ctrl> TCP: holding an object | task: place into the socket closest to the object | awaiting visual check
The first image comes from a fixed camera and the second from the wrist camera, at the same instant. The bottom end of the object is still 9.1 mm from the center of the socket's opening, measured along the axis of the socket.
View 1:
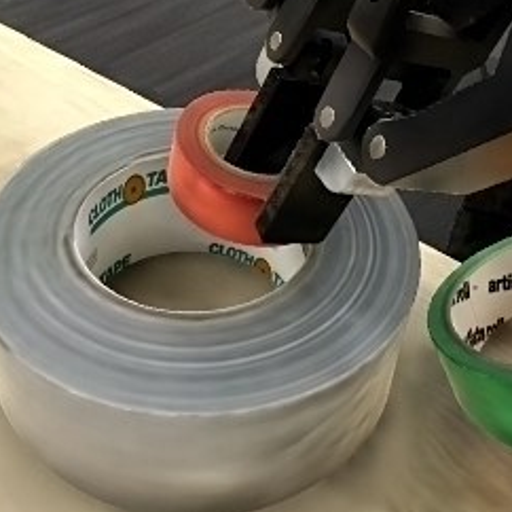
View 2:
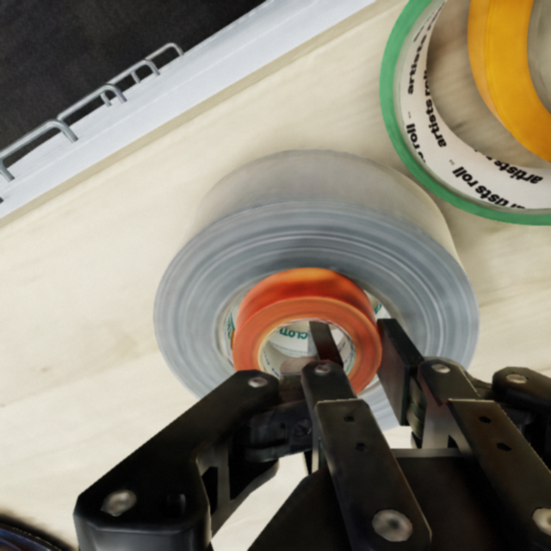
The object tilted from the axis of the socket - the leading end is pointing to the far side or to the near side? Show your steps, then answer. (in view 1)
Leading end at (249, 185)
10 mm back along its center line: (255, 161)
If it were straight, that would be at (250, 160)
The difference has a component of 1.2 px to the near side
At about 1.91 px/mm, that's 1.2 / 1.91 = 0.6 mm
Its back end leans asin(0.6 / 10) = 3° that way, so its leading end points to the far side
Answer: far side
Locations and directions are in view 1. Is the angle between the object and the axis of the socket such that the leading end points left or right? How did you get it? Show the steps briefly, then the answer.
Leading end at (249, 185)
10 mm back along its center line: (255, 161)
If it were straight, that would be at (250, 160)
The difference has a component of 4.6 px right
At about 3.21 px/mm, that's 4.6 / 3.21 = 1.4 mm
Its back end leans asin(1.4 / 10) = 8° that way, so its leading end points left
Answer: left
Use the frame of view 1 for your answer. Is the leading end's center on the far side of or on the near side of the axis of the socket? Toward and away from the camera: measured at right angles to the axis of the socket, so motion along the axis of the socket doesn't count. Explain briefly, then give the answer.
View 1: leading end at (249, 185), socket at (194, 222)
View 2: leading end at (305, 326), socket at (308, 344)
Let g be the gap along the axis, d the offset away from view 1's camera, and s the offset to the right in view 1
s ≈ 17.2 mm
In view 1 it looks 12.1 mm out along the axis: 0.75 g + 0.66 d - 0.03 s = 12.1
In view 2 it looks -1.9 mm across the axis (right is positive): -0.93 d + 0.36 s = -1.9
Solving: g = 9.2 mm, d = 8.7 mm
Answer: far side
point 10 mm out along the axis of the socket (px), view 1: (194, 198)
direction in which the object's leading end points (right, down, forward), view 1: [-0.13, 0.76, 0.64]
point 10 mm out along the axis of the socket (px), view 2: (308, 361)
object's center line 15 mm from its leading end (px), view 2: (307, 351)
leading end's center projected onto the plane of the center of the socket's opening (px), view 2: (306, 310)
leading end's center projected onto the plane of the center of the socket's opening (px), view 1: (248, 206)
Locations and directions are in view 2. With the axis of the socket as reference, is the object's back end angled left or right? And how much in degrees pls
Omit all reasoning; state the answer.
right, 6°
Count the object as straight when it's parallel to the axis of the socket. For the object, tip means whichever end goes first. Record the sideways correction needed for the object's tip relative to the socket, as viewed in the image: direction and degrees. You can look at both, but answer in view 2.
Right, 6°
